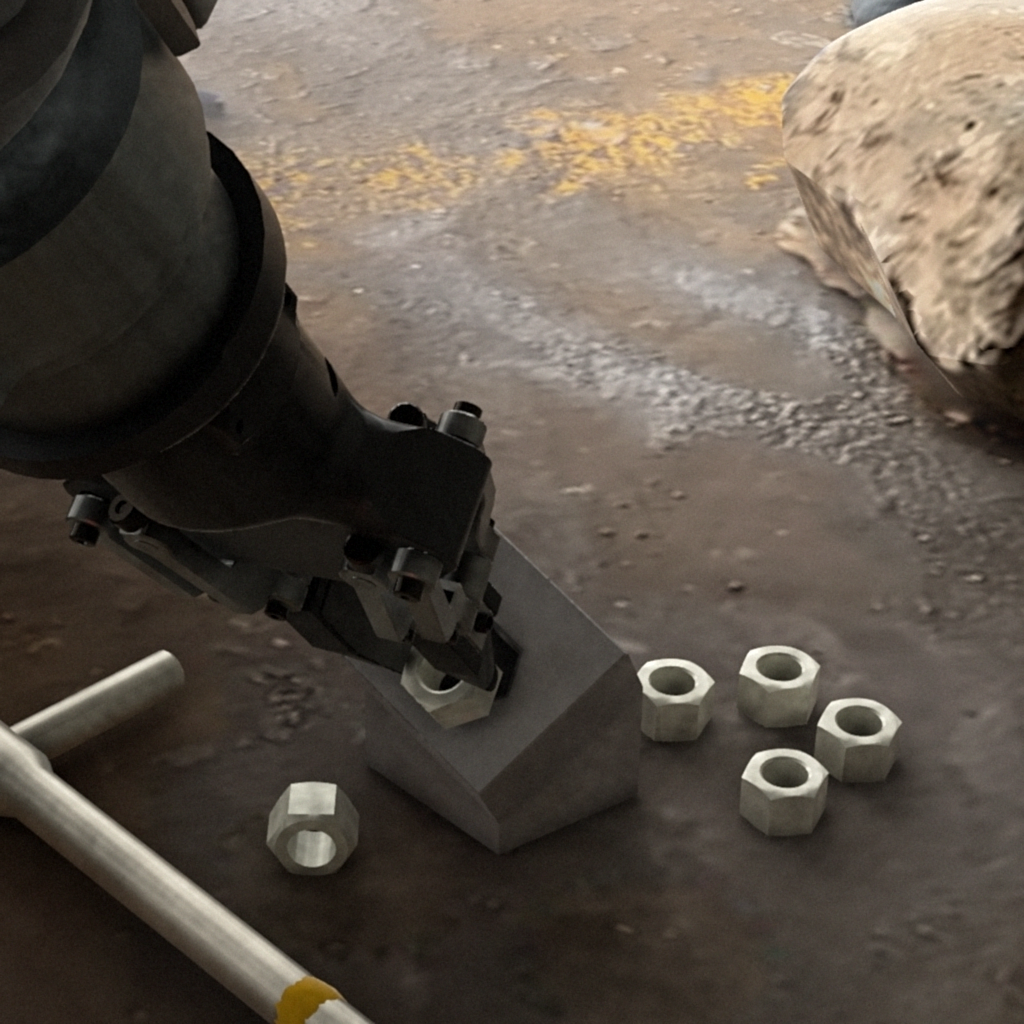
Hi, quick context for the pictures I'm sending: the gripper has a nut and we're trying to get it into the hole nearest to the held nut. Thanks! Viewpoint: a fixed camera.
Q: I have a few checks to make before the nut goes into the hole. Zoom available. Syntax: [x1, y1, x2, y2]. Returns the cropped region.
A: [390, 560, 620, 790]
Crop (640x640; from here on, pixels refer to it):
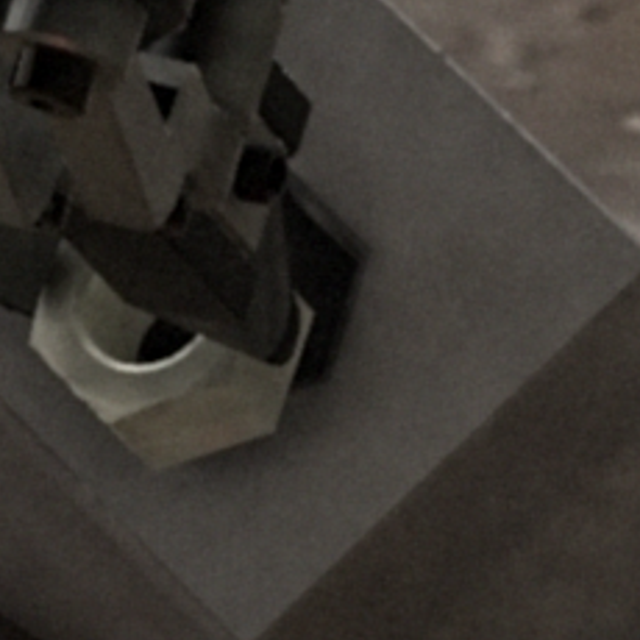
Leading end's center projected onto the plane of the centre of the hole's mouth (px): (212, 378)
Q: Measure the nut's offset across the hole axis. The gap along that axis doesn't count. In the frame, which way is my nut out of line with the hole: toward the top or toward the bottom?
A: bottom
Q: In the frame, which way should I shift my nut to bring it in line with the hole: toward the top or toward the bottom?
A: top
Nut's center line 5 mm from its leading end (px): (180, 337)
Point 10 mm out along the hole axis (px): (212, 249)
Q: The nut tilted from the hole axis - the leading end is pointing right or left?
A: Right
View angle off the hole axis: 23.0°
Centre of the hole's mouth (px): (235, 287)
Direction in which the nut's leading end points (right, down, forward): [0.31, 0.42, 0.85]
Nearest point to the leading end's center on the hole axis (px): (223, 266)
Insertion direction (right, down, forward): [0.19, 0.38, 0.90]
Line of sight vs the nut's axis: 29.5°
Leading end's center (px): (199, 358)
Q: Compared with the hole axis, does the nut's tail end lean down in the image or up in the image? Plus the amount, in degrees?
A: Up, 3.2°
